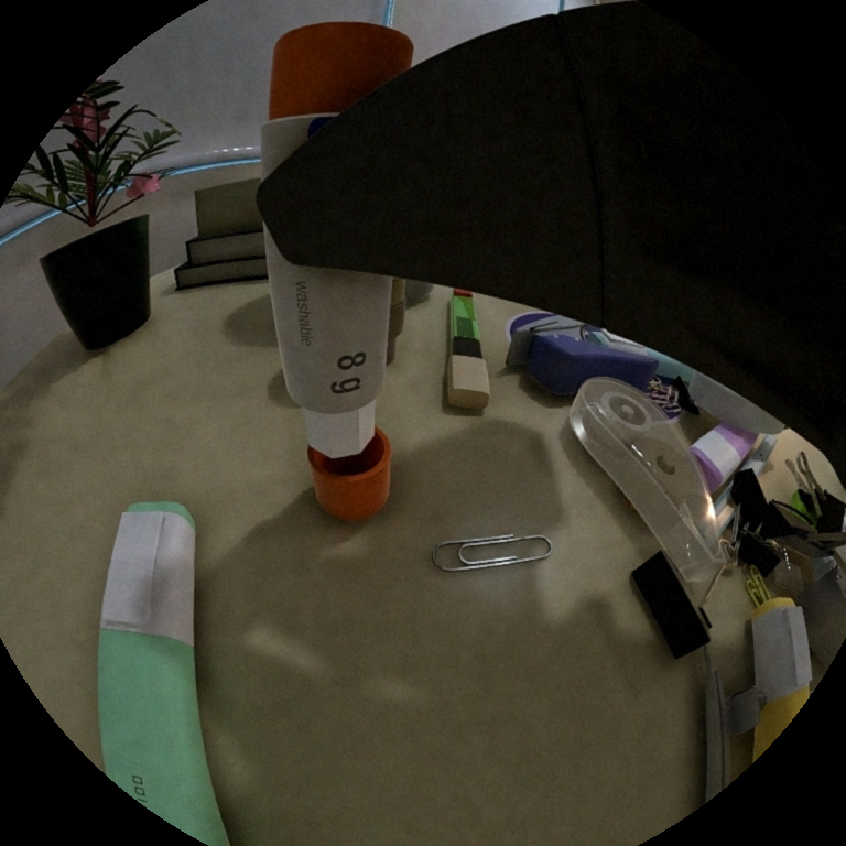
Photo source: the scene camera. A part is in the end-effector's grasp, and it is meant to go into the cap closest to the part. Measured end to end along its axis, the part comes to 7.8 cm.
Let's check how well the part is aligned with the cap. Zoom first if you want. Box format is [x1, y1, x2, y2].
[230, 210, 580, 560]
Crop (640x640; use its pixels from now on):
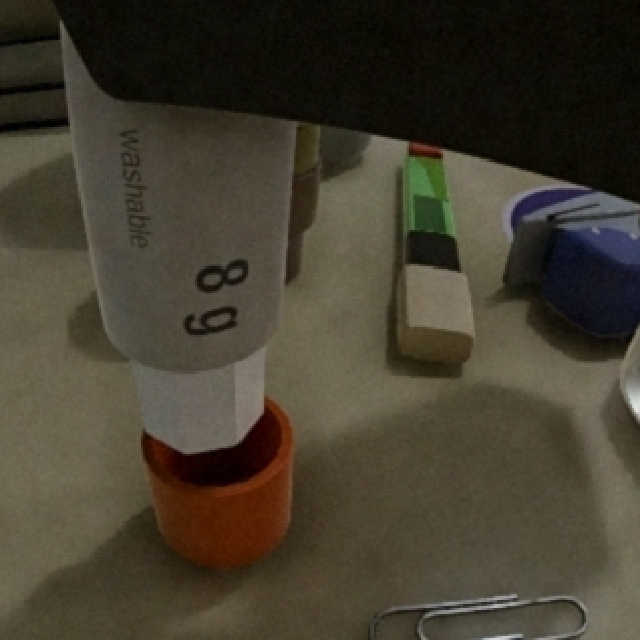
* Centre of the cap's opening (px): (216, 435)
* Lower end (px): (200, 403)
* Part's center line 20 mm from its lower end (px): (191, 283)
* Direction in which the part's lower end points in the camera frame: [-0.13, 0.66, 0.74]
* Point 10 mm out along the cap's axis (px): (212, 380)
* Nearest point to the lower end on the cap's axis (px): (214, 405)
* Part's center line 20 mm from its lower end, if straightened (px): (191, 272)
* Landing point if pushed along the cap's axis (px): (203, 433)
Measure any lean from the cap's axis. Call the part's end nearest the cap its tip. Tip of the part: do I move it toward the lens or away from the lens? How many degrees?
Toward the lens, 6.5°
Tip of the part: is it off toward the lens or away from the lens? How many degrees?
Away from the lens, 6.5°
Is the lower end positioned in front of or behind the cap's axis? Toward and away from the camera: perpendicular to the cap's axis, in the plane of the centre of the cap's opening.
Behind
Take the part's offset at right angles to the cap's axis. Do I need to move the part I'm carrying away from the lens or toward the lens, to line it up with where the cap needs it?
I need to move it toward the lens.
